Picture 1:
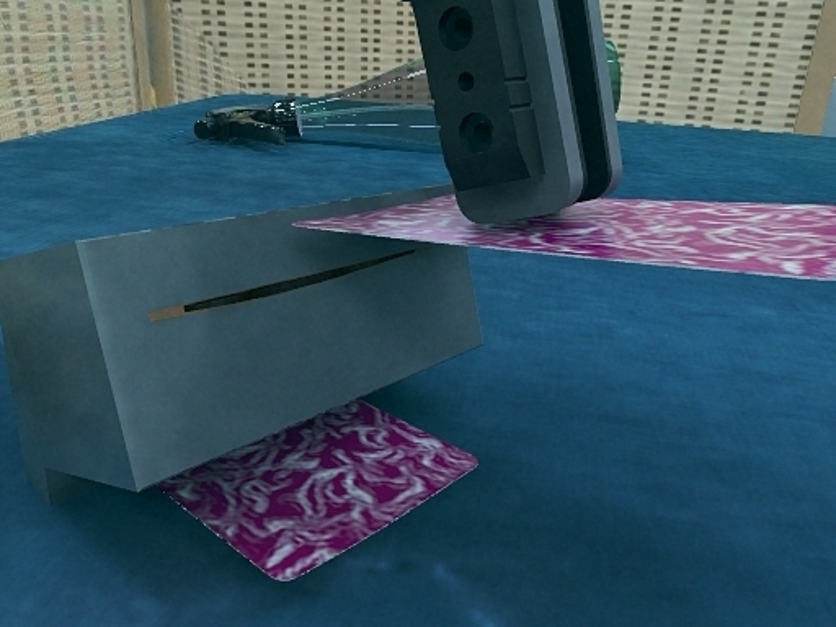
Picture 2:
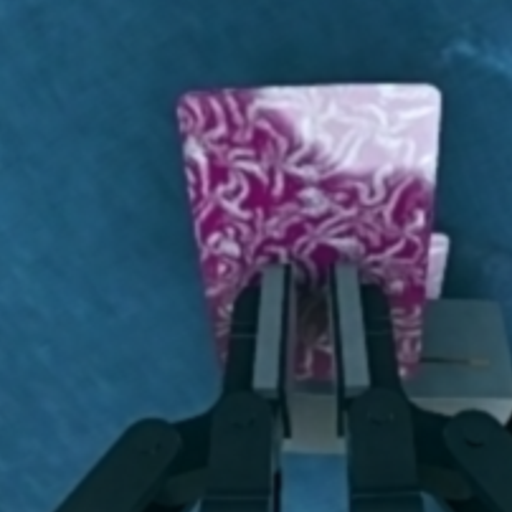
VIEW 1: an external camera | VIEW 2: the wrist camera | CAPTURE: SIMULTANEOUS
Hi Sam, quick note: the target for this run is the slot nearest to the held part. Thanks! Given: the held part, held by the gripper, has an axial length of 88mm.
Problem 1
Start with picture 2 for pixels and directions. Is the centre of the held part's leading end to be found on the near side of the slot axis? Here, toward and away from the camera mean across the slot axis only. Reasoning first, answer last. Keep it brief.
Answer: Picture 2: leading end at (318, 380), slot at (379, 358)
Picture 1: leading end at (385, 207), slot at (316, 278)
Let g be the gap along the axis, d the offset away from picture 2's camera, and s the offset to the right in picture 2
s ≈ -16.7 mm
In picture 2 it looks -10.3 mm out along the axis: 0.58 g + 0.81 d + 0.06 s = -10.3
In picture 1 it looks -12.9 mm across the axis (down is positive): 1.0 d - 0.06 s = -12.9
Solving: g = 3.4 mm, d = -13.9 mm
=> Yes
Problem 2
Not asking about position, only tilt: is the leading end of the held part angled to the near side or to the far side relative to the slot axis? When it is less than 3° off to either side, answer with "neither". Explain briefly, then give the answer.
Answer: If it were straight, the held part would be seen about 33° from end-on
It's seen about 44° from end-on
Its tail end leans 44 - 33 = 11° to the far side, so its leading end points to the near side
=> Near side
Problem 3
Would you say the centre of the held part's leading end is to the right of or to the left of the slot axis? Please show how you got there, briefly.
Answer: Leading end at (318, 380), slot at (379, 358)
Gap along the axis ≈ 3.5 mm
Pushed straight in, it lands at (317, 386)
Its miss has a component of 55.3 px left
Scale that way ≈ 3.31 px/mm
Offset = 55.3 / 3.31 = 16.7 mm
=> Left
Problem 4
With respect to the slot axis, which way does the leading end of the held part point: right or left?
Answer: Right
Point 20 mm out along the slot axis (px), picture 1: (388, 270)
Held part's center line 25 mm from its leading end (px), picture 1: (488, 214)
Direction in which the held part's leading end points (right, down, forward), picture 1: [-0.80, -0.13, 0.58]
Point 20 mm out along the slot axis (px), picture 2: (388, 318)
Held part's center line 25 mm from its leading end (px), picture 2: (316, 314)
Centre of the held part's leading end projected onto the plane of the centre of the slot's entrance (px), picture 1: (373, 210)
